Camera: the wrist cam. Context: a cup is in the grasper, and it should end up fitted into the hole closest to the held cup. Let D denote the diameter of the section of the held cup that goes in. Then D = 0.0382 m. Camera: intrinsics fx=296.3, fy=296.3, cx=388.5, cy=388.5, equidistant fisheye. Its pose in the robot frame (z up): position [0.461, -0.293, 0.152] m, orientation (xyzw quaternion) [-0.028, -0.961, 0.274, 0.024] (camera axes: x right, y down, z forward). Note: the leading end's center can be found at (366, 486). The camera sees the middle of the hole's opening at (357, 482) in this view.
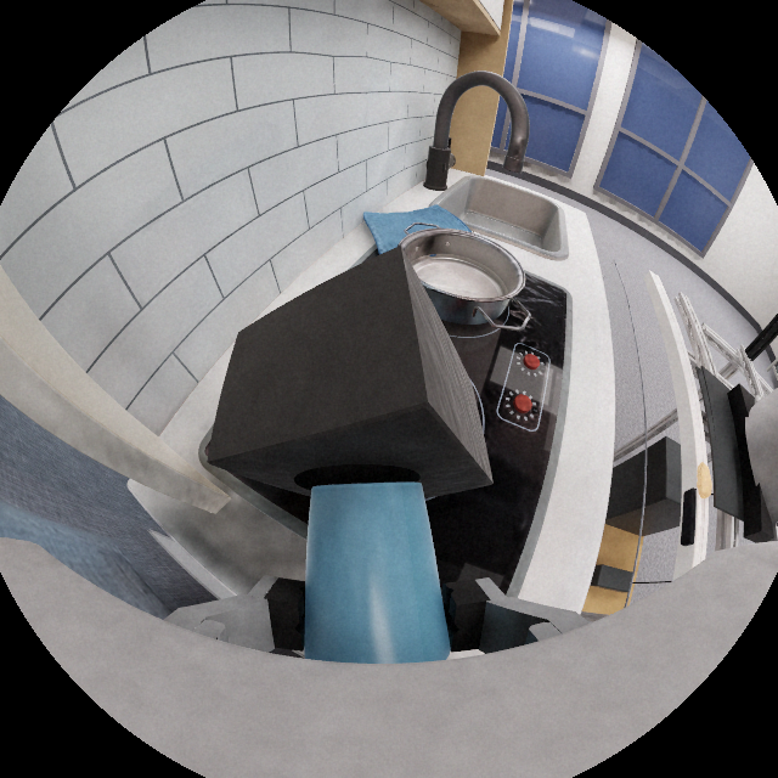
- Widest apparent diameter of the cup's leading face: 111 px
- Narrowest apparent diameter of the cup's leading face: 7 px
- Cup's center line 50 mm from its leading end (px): (376, 644)
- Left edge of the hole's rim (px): (295, 483)
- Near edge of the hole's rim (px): (355, 464)
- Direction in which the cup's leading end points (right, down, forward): [-0.06, -0.93, 0.37]
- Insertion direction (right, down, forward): [-0.07, -0.85, 0.53]
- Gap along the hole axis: 3.4 mm
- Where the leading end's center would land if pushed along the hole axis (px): (366, 475)
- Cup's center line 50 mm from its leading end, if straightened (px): (377, 655)
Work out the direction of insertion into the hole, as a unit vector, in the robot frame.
[0.00, -1.00, 0.00]
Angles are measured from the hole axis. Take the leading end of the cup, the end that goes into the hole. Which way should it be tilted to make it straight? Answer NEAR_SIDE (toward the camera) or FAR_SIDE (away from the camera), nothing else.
FAR_SIDE
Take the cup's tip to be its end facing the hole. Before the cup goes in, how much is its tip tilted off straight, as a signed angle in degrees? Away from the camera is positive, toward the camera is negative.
-10°
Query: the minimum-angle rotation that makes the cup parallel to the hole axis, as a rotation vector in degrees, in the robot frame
[10, 0, 0]
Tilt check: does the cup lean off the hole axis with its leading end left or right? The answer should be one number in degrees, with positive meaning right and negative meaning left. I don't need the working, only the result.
0
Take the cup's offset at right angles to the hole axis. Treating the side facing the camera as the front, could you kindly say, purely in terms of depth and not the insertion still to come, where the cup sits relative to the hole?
In front of it
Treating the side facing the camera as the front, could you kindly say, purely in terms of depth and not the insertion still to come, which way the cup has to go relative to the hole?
Toward the back
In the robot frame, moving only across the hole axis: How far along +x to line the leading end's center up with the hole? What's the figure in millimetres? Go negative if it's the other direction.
+3.3
